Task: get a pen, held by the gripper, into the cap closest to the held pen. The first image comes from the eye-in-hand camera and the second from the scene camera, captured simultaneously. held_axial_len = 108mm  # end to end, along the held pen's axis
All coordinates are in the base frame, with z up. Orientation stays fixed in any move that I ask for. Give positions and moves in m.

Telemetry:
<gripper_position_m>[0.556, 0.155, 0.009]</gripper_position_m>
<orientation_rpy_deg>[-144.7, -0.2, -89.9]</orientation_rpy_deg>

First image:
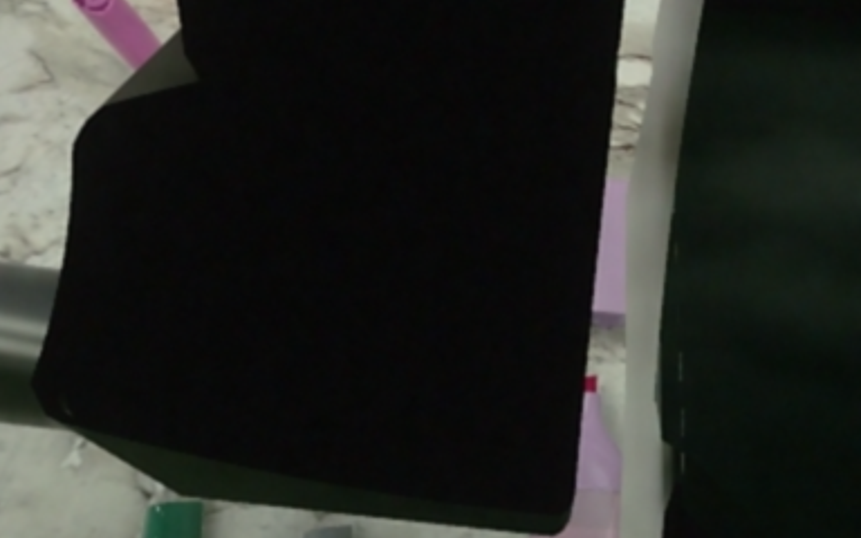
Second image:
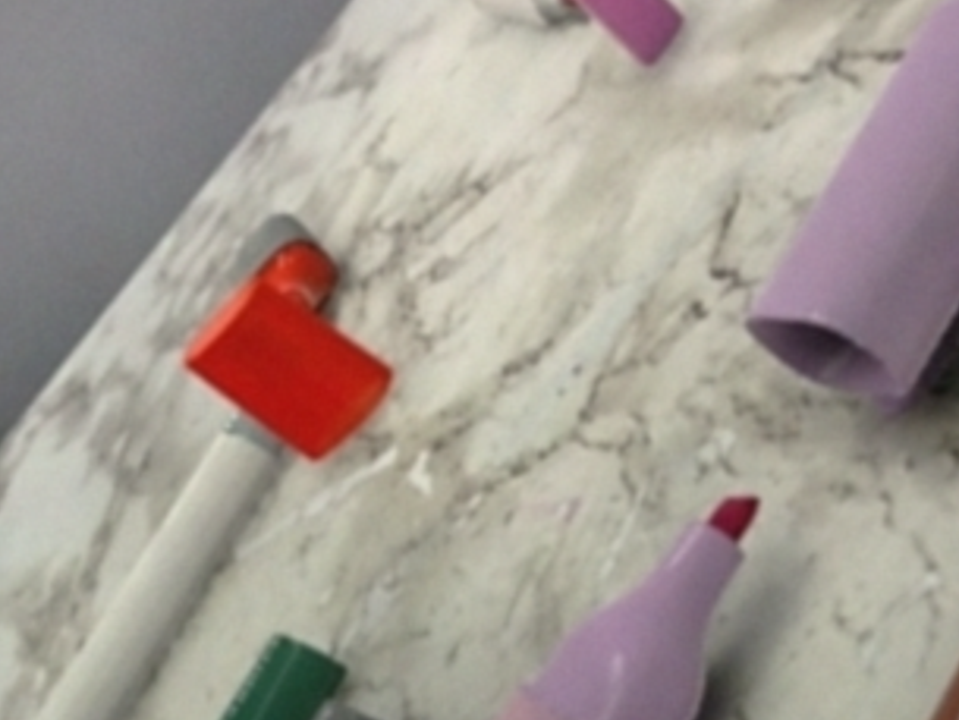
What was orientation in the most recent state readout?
[-144.7, -0.2, -89.9]

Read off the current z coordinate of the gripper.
0.009 m

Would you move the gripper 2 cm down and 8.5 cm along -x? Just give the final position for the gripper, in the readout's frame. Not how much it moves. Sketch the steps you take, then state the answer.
Now at [0.556, 0.155, 0.009]
Move by [-0.085, 0.000, -0.020]
x: 0.556 - 0.085 = 0.471
y: 0.155 + 0.000 = 0.155
z: 0.009 - 0.020 = -0.011
So: [0.471, 0.155, -0.011]
